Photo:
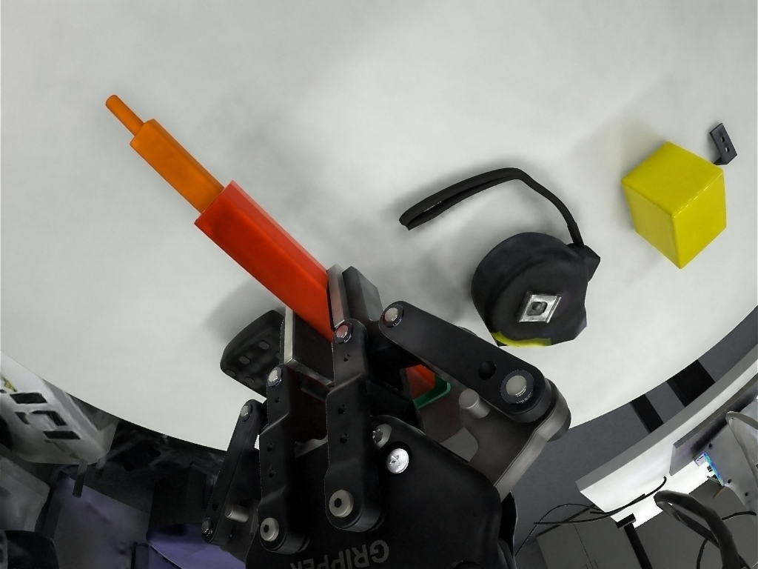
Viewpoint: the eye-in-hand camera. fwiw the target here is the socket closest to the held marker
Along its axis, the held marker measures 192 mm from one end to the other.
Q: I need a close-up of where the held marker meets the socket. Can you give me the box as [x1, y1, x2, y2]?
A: [370, 330, 470, 430]
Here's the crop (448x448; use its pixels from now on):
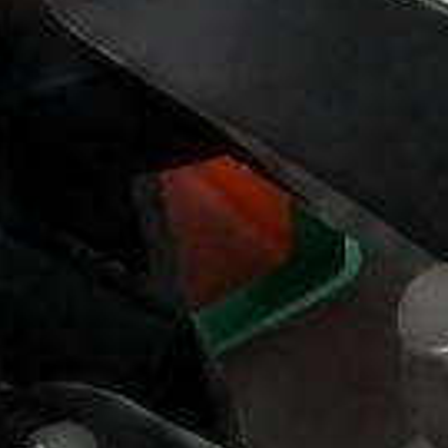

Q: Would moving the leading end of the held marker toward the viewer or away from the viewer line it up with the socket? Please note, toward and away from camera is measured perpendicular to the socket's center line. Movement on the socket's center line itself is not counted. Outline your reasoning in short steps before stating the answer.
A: Leading end at [218, 239], socket at [251, 242]
Gap along the axis ≈ 2.5 mm
Pushed straight in, it lands at [229, 248]
Its miss has a component of 13.5 px away from the viewer
Scale that way ≈ 6.21 px/mm
Offset = 13.5 / 6.21 = 2.2 mm
So: Toward

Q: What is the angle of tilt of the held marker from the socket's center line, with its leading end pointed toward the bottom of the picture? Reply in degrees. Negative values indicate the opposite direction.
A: +1

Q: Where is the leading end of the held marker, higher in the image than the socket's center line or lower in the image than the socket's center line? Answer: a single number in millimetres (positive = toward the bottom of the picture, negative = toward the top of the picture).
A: +2.1

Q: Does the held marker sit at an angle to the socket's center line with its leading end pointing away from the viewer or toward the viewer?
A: Toward

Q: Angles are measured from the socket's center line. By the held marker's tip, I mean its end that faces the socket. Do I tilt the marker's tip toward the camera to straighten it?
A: No.
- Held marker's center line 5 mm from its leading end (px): [194, 219]
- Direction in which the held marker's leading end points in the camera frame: [0.62, 0.62, 0.48]
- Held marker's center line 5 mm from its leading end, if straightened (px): [195, 221]
